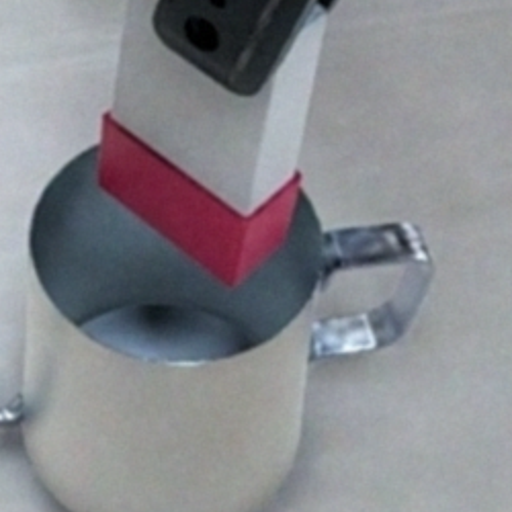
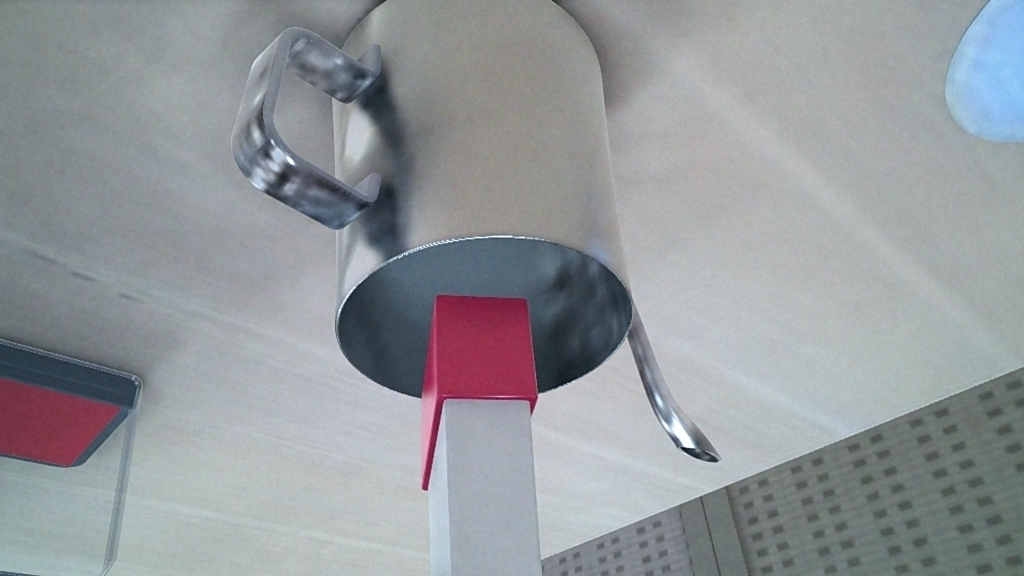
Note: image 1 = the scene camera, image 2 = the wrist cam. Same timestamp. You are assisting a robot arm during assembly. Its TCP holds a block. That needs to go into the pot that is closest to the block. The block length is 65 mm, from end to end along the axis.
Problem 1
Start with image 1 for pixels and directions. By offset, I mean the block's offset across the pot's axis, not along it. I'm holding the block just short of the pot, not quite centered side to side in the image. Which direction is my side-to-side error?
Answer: Rightward.

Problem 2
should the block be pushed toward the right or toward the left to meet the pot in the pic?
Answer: toward the left

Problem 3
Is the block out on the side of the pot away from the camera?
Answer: Yes

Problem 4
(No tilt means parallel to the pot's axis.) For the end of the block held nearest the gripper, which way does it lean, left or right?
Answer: right

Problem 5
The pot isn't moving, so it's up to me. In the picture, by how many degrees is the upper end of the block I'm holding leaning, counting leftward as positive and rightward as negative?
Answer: -2°
